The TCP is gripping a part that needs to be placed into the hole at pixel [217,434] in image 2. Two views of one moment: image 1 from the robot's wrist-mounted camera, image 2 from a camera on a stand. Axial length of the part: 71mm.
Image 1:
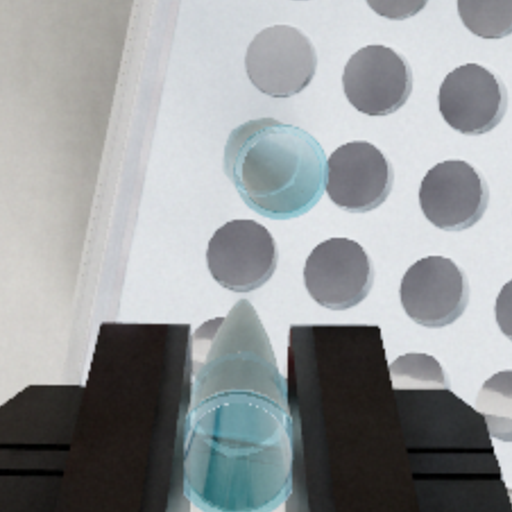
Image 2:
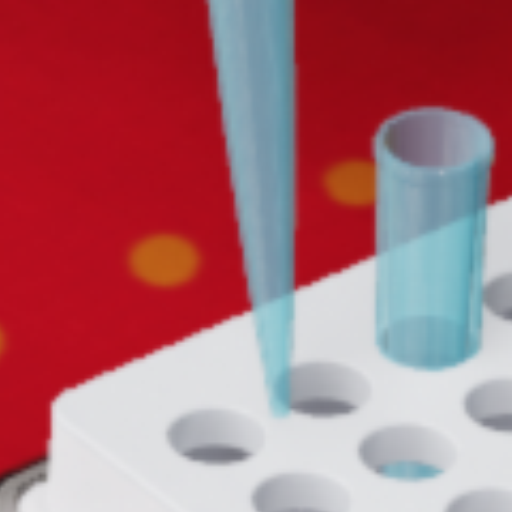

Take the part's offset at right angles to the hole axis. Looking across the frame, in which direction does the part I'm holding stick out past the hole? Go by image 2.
To the right.
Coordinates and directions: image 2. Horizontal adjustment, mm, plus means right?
-4.8 mm
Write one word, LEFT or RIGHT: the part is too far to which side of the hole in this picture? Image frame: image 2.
RIGHT
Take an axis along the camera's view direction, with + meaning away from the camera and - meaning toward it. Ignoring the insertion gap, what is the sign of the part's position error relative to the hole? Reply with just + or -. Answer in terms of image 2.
+
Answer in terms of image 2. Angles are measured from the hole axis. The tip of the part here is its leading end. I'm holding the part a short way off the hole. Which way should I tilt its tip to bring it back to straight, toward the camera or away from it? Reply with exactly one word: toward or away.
away
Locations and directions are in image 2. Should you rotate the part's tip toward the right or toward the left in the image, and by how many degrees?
Toward the left, 4°
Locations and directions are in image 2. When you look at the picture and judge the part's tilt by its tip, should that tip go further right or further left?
The tip should go further left.
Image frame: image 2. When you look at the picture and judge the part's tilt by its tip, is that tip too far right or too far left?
The tip is too far right.
